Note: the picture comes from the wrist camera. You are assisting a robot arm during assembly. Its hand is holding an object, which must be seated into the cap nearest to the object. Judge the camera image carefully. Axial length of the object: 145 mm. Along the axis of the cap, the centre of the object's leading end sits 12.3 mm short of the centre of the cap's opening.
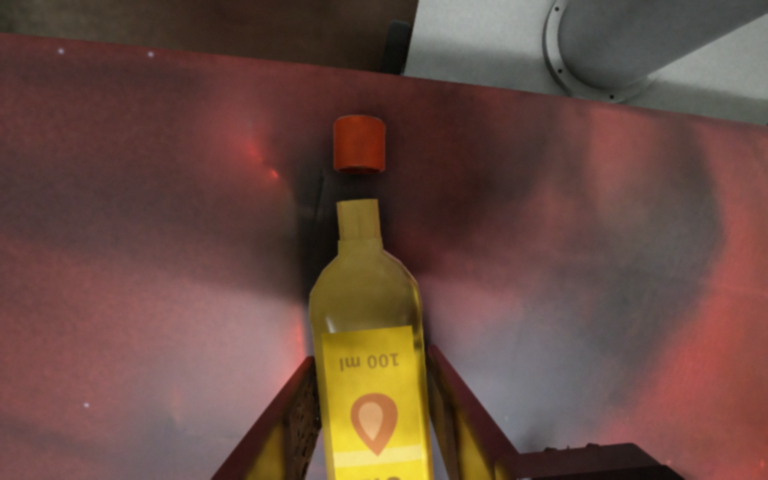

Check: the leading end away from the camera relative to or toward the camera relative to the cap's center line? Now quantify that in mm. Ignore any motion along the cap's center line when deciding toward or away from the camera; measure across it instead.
Unclear from this view: probably between 8 mm toward and 4 mm away. I'd look again from closer, or from another side.
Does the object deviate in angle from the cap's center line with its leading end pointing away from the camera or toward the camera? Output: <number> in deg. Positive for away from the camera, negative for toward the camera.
1
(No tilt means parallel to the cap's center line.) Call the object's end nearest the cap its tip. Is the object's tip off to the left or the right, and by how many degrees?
The left, 5°
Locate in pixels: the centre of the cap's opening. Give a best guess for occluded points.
[359, 170]
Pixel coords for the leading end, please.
[357, 200]
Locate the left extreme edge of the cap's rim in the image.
[337, 170]
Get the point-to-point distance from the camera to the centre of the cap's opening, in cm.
13.3 cm
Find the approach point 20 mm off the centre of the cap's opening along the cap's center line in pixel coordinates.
[359, 220]
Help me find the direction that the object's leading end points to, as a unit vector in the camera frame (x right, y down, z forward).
[-0.08, -0.99, -0.07]
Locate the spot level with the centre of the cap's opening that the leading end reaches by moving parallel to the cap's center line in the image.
[357, 168]
